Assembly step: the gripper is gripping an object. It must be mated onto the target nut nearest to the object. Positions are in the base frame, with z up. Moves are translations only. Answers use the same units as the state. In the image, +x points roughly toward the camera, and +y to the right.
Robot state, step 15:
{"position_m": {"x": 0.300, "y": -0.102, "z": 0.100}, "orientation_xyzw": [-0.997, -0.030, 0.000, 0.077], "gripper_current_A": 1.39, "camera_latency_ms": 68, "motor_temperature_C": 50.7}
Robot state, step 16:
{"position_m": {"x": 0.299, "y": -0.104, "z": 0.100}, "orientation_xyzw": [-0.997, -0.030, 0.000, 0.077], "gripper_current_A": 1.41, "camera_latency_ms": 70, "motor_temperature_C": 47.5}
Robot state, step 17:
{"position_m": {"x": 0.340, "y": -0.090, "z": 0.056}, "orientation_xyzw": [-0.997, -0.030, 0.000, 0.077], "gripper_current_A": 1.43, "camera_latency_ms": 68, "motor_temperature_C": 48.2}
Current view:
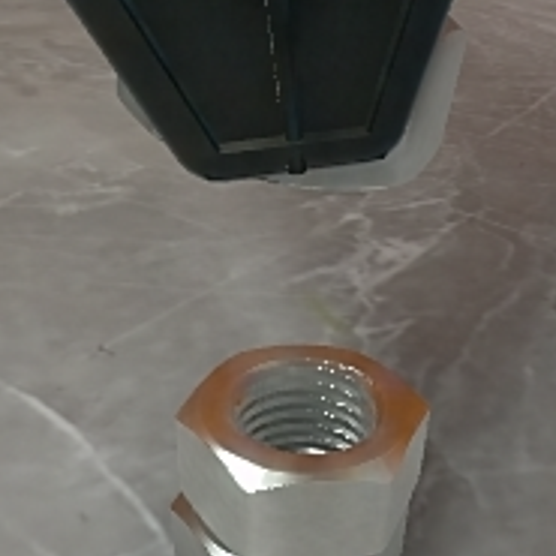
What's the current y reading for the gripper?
-0.090

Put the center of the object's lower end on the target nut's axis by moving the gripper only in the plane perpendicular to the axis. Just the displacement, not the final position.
{"x": 0.000, "y": 0.003, "z": 0.000}

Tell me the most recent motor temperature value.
48.2 C
